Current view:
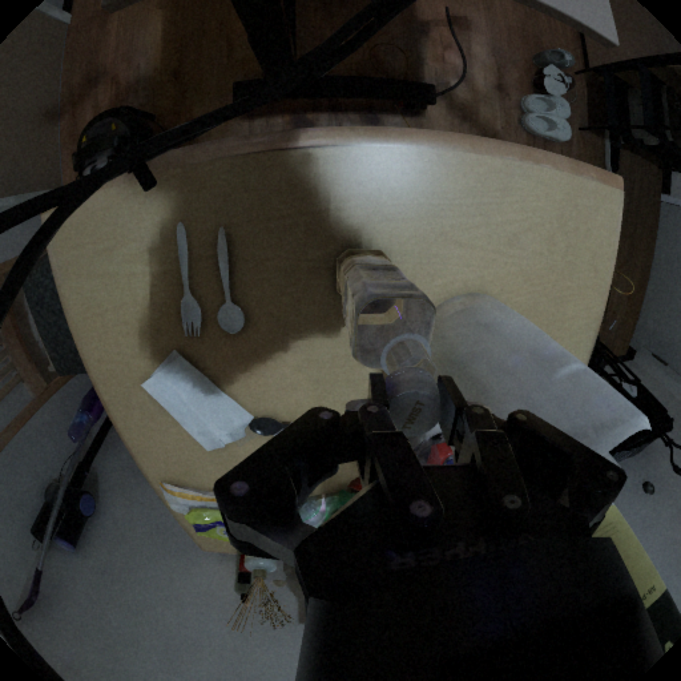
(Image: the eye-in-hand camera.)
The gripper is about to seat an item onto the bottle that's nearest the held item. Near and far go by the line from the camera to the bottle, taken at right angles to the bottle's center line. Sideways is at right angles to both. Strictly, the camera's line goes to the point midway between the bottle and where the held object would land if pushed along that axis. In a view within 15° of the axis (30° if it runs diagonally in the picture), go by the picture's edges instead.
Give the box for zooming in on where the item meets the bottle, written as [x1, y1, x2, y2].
[350, 320, 490, 460]
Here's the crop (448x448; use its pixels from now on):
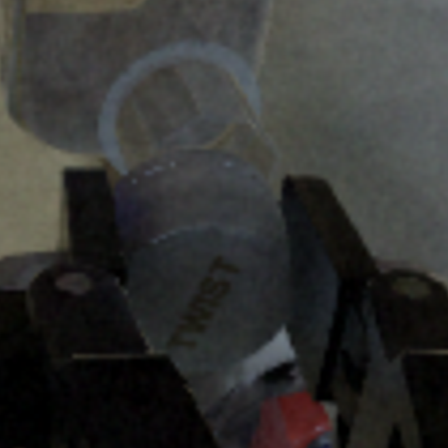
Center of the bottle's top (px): [210, 177]
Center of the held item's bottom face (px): [188, 228]
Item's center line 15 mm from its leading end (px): [199, 281]
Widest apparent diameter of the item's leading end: 185 px
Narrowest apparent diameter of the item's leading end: 149 px
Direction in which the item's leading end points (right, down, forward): [0.07, -0.42, 0.91]
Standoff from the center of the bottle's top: 6 mm
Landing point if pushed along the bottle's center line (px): [179, 207]
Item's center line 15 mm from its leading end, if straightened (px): [212, 284]

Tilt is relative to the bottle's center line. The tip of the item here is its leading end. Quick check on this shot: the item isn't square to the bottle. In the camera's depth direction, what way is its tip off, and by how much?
Away from the camera, 6.2°

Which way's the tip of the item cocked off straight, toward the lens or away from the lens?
Away

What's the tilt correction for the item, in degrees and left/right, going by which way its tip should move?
6.2° left

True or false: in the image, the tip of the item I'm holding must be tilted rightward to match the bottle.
False

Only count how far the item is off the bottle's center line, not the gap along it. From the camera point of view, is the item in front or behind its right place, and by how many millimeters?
Behind, 3 mm
